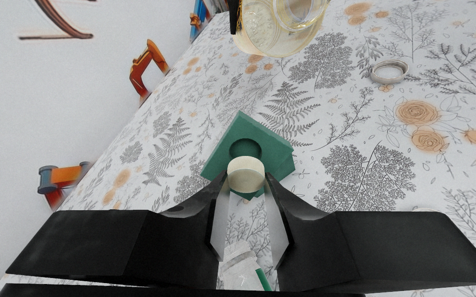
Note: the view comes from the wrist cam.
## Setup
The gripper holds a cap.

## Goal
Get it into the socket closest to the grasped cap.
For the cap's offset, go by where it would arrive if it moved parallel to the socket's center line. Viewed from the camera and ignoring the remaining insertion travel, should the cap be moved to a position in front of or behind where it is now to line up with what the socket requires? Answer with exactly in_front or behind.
in_front
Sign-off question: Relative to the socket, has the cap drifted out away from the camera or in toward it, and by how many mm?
Out away from the camera, 4 mm
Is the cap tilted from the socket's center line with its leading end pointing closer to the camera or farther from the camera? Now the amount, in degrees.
15° closer
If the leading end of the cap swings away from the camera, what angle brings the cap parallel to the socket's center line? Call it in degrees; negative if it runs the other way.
15
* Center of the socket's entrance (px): (245, 153)
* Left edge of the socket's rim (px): (228, 154)
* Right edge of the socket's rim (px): (262, 153)
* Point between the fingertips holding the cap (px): (245, 169)
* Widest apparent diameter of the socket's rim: 34 px
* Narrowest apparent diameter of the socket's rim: 30 px
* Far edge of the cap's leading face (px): (246, 180)
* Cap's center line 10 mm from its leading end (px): (245, 178)
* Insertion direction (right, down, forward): [0.03, -0.43, 0.90]
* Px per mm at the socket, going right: 1.1
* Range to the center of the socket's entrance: 16.2 cm
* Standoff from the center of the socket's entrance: 20 mm
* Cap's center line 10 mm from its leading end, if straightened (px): (246, 176)
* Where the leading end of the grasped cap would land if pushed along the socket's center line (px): (245, 157)
